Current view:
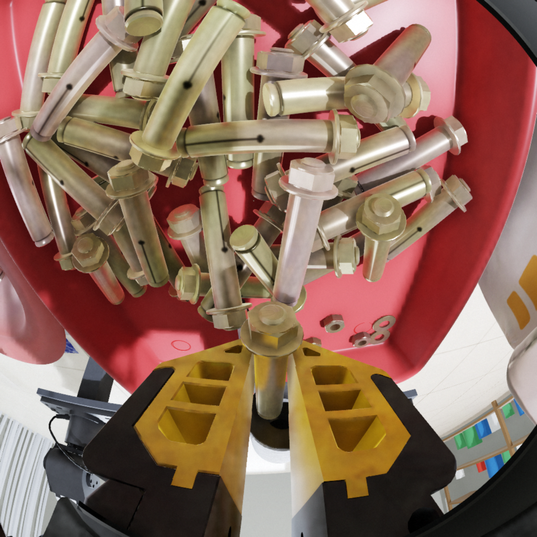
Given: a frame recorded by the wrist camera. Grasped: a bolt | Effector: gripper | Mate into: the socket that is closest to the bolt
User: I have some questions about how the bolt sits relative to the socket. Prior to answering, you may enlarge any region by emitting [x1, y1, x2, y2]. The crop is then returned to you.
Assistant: [200, 340, 310, 450]
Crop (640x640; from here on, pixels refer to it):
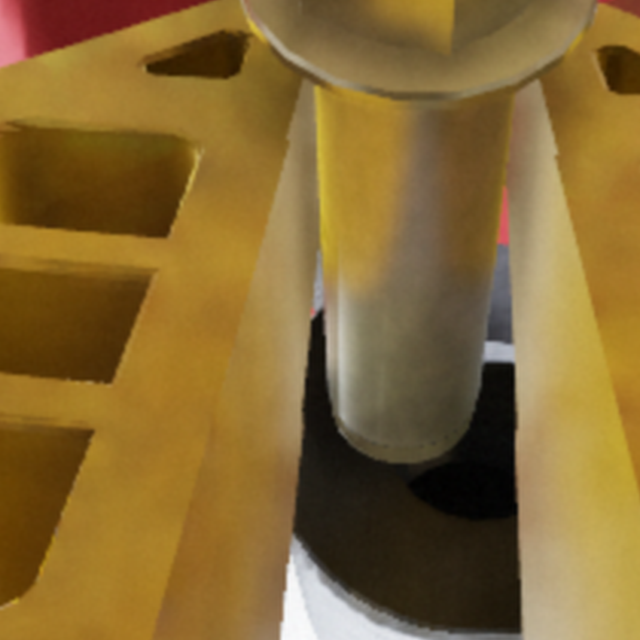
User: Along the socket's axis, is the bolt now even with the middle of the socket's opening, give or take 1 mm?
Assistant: yes
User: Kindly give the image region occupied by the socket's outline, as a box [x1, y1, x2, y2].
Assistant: [384, 341, 581, 520]
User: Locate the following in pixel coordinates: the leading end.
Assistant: (402, 404)
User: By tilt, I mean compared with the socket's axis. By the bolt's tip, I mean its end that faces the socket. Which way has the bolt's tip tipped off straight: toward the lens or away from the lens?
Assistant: Toward the lens, by 8°.
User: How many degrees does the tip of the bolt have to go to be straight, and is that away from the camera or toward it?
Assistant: 8°, away from the camera
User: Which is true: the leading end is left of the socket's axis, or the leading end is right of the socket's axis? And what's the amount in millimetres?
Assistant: 6 mm left
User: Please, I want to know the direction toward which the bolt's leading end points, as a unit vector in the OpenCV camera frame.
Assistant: [-0.01, 0.84, 0.55]
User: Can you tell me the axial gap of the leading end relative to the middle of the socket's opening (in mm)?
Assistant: 1
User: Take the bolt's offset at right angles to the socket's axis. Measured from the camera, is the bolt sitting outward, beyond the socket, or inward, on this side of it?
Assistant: Outward
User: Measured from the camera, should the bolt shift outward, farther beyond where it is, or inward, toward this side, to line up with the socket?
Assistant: Inward
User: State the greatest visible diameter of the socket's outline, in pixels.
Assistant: 198
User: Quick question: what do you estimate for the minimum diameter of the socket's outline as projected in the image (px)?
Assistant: 178
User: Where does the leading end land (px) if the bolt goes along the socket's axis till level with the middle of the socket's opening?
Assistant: (402, 407)
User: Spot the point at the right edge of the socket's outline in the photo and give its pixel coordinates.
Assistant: (582, 434)
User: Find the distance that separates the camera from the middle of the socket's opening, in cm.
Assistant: 12.4 cm
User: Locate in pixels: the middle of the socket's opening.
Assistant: (483, 428)
